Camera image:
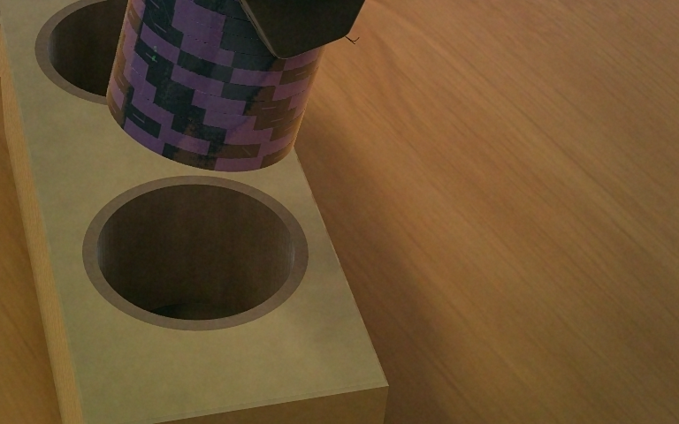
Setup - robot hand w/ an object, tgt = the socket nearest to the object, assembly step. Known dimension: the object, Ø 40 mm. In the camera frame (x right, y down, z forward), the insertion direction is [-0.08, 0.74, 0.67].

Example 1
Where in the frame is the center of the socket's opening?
[196, 249]

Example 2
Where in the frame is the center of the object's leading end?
[202, 113]

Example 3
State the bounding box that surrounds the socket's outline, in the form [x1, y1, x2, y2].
[97, 184, 294, 319]

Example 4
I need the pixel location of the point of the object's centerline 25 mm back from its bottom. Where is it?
[231, 10]

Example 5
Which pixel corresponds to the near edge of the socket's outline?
[194, 320]

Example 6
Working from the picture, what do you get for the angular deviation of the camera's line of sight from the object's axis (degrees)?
58 deg

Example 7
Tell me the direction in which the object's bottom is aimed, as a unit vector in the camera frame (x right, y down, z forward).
[-0.28, 0.78, 0.56]

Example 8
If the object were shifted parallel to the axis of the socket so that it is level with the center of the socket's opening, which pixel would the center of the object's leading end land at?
[198, 248]

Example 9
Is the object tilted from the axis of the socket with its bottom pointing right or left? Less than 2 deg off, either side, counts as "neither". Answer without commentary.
left

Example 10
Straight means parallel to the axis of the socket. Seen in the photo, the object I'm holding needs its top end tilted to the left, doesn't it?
Yes

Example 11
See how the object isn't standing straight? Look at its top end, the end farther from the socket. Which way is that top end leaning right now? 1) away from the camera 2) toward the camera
1

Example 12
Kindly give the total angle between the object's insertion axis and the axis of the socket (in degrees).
13 deg
